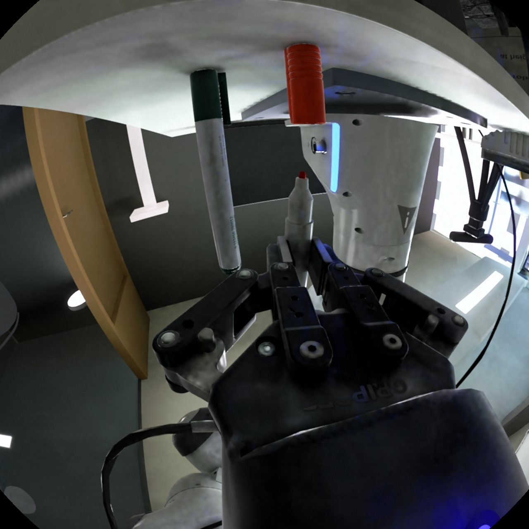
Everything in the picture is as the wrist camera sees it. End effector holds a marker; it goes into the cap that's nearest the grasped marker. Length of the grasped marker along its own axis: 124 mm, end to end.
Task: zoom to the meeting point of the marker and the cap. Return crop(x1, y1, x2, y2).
crop(230, 100, 380, 250)
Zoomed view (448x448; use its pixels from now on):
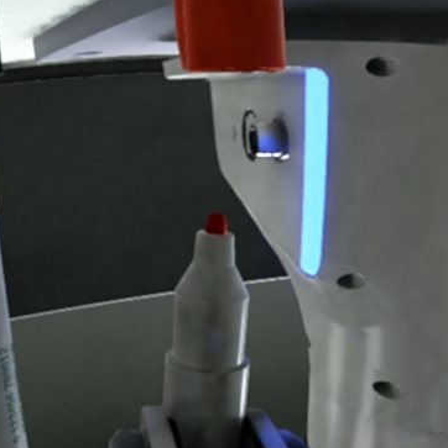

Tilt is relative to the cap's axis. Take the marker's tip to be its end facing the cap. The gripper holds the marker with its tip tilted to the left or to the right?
The tip is tilted to the right.

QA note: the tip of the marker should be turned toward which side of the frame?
Left

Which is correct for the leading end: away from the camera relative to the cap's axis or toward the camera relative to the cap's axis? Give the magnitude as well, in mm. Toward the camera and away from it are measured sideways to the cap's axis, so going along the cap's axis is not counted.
Can't tell exactly from this view: probably between 4.0 mm toward and 20.0 mm away. I'd look again from closer, or from another side.

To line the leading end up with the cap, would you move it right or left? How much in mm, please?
5.1 mm right

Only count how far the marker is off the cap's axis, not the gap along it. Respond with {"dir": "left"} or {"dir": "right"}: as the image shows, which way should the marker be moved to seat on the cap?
{"dir": "right"}
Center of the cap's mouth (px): (235, 69)
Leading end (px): (216, 212)
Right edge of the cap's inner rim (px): (279, 69)
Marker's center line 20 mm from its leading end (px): (210, 310)
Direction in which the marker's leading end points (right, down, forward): [0.00, -0.84, -0.54]
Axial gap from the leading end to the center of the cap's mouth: 27.2 mm
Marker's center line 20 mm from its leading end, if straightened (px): (221, 311)
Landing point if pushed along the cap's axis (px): (207, 72)
